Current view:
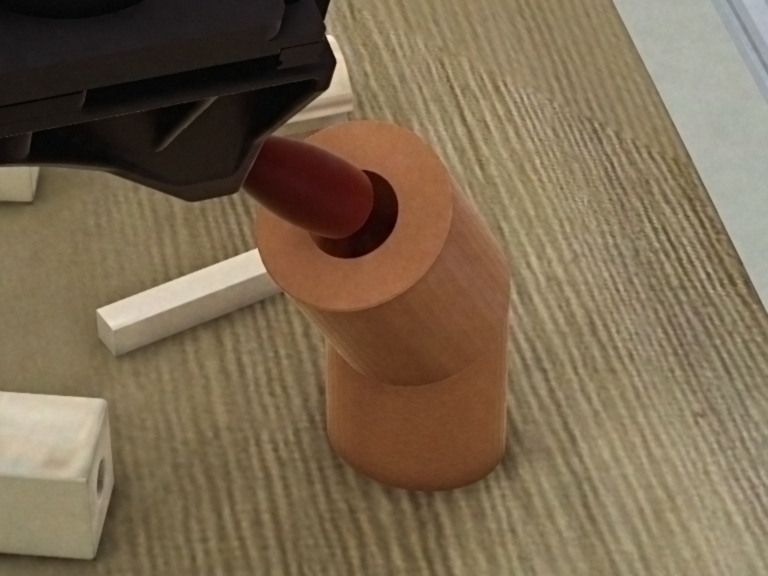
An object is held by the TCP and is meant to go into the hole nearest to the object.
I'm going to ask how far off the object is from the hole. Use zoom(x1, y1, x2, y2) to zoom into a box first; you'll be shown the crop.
zoom(180, 100, 420, 340)
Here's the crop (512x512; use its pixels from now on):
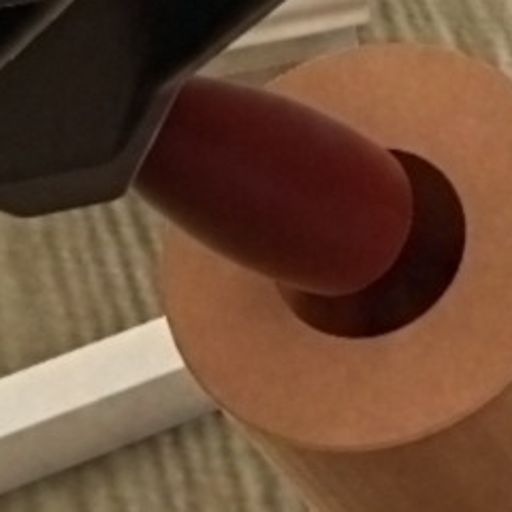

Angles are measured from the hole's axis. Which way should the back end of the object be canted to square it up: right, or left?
It should be canted right.

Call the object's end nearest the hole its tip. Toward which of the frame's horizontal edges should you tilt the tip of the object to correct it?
Toward the bottom edge

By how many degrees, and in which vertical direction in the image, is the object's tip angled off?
6° up
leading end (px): [346, 219]
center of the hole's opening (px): [367, 242]
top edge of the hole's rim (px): [368, 148]
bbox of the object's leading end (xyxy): [276, 140, 416, 297]
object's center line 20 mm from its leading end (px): [249, 172]
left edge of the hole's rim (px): [270, 254]
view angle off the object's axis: 35°
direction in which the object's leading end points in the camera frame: [0.50, 0.23, 0.83]
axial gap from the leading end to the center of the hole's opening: 6.8 mm
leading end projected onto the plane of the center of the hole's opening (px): [364, 242]
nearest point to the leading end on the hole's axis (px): [349, 219]
